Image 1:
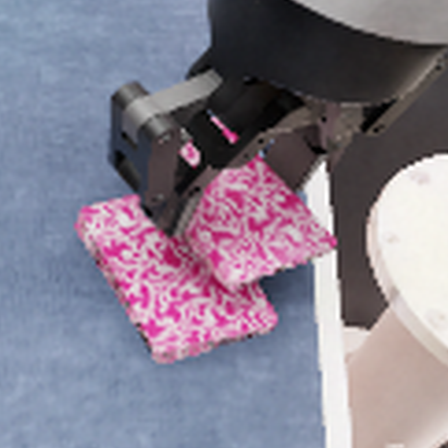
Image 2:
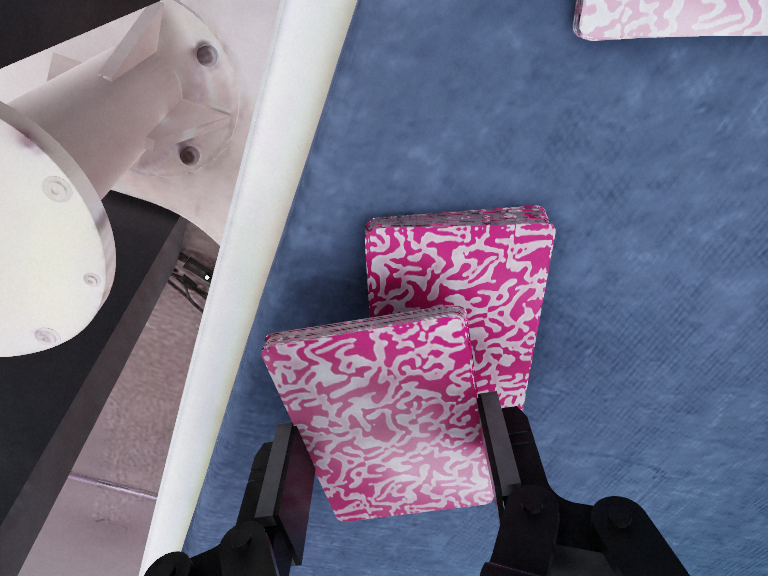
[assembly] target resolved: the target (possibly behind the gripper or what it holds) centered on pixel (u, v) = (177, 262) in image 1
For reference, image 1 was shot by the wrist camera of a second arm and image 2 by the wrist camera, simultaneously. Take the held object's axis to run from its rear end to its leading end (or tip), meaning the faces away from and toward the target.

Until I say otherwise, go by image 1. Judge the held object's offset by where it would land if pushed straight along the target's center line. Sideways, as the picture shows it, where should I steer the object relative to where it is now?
Further left
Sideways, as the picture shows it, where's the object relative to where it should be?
Too far right
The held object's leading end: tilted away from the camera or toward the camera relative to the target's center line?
toward
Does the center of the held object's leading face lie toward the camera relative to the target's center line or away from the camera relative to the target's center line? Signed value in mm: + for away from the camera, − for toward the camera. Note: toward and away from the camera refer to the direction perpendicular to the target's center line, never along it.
+26
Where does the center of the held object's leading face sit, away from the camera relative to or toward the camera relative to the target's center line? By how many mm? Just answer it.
26 mm away
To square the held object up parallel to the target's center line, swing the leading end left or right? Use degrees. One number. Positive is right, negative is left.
+2
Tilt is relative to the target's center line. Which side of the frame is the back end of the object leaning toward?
Right
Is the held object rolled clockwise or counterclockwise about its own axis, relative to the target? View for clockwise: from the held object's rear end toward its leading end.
counterclockwise
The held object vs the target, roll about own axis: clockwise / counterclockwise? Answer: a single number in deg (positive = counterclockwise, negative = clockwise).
+11
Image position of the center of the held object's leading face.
(223, 200)
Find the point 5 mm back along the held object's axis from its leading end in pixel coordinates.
(225, 194)
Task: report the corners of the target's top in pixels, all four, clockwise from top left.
(76, 207), (197, 179), (280, 323), (156, 354)
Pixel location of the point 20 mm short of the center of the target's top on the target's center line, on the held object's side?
(184, 239)
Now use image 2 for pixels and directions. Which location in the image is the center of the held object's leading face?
(391, 422)
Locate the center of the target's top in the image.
(455, 339)
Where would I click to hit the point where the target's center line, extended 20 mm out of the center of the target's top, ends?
(465, 379)
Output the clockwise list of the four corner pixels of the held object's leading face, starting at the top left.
(261, 334), (464, 301), (493, 492), (338, 510)
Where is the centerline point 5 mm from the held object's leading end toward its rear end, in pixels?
(391, 434)
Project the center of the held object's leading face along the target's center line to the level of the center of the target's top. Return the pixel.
(387, 372)
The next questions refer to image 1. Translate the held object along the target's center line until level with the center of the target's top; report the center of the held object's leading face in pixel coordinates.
(213, 228)
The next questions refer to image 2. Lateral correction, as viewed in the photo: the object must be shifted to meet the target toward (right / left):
Right
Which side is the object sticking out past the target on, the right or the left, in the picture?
left
